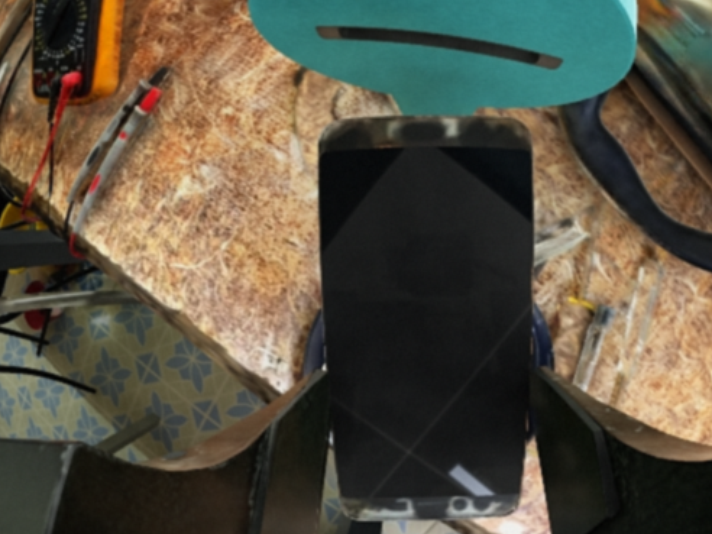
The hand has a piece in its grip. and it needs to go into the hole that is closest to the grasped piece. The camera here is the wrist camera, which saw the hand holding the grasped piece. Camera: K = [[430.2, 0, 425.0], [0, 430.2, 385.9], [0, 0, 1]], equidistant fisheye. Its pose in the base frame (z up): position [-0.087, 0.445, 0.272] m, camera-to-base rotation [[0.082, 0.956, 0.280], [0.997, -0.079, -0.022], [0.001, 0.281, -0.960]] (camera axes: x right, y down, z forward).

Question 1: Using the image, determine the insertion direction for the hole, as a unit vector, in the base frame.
[-0.97, 0.23, 0.00]
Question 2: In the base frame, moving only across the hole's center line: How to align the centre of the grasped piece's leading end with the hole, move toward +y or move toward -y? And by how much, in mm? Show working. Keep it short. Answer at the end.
Move to the right ≈ 0.1 mm, along [0.23, 0.97, -0.05]
Move away from the viewer ≈ 2.5 mm, along [-0.01, -0.05, -1.00]
y: 0.1 × 0.97 + 2.5 × -0.05 = 0.0 mm
Final answer: 0.0 mm
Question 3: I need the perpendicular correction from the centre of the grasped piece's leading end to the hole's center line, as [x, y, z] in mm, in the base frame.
[0.0, -0.1, -2.5]
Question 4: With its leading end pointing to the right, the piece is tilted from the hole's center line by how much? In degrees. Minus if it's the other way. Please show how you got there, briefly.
Leading end at [424, 117]
50 mm back along its center line: [427, 260]
If it were straight, that would be at [402, 258]
The difference has a component of 24.8 px to the right
At about 3.02 px/mm, that's 24.8 / 3.02 = 8.2 mm
Its tail end leans asin(8.2 / 50) = 9° that way, so its leading end points to the left
Final answer: -9
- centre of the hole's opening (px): [438, 40]
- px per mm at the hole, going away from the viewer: 1.3
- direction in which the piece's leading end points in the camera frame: [-0.02, -0.96, -0.28]
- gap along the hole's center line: 33.0 mm
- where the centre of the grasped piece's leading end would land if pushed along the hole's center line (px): [439, 37]
